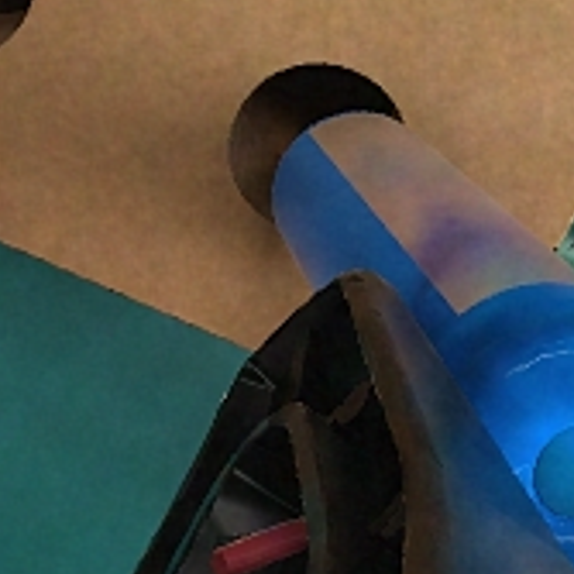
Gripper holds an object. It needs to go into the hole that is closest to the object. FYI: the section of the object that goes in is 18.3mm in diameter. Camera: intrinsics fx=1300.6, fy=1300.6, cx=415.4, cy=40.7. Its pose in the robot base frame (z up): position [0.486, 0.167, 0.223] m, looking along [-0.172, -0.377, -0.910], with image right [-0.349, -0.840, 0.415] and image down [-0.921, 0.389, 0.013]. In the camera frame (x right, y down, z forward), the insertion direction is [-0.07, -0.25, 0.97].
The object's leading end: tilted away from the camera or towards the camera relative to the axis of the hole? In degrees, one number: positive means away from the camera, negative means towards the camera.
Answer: +5
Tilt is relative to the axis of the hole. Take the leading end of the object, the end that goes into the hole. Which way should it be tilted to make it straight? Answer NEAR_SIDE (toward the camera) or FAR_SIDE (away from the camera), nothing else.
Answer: NEAR_SIDE
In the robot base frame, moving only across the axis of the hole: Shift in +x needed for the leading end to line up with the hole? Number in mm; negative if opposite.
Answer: +4.7
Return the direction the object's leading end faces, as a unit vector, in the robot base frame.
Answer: [0.07, -0.20, -0.98]
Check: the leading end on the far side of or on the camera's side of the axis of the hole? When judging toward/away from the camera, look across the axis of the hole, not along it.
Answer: Far side
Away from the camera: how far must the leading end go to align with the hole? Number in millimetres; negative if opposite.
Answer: -3.7
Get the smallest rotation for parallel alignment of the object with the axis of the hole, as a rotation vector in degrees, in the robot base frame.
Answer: [-12, -1, -1]
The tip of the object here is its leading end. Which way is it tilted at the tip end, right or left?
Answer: left
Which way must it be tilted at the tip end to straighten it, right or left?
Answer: right
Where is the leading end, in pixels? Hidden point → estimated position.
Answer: (352, 191)
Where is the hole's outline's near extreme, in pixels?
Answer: (315, 62)
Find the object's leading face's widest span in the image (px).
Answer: 167 px
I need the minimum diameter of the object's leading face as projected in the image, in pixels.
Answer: 156 px
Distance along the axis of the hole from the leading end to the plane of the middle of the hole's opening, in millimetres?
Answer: 3.3 mm
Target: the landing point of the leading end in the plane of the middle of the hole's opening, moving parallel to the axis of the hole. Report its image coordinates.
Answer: (352, 180)
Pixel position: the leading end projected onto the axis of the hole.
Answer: (318, 160)
